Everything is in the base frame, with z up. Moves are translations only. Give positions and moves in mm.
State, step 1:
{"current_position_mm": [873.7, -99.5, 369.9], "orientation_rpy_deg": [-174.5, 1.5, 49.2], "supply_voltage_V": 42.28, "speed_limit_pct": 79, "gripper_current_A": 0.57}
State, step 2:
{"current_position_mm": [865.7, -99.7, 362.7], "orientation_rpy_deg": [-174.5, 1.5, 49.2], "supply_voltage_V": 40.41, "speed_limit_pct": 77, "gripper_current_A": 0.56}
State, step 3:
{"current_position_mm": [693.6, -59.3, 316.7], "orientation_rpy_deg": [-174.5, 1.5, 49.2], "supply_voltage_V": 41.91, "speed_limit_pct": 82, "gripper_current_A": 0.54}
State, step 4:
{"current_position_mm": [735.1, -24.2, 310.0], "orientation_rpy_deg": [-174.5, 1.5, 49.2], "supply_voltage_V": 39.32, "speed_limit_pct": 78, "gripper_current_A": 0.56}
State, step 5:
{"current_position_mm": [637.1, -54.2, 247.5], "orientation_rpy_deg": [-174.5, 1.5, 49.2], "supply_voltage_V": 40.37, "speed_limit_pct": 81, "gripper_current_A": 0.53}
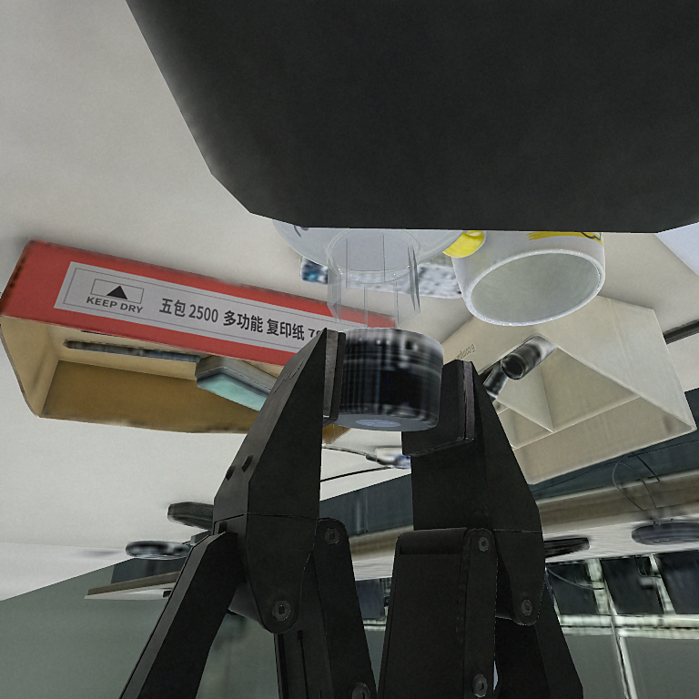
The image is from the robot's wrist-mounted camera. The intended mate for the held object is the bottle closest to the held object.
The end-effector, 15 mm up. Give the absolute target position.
[637.1, -54.2, 262.5]
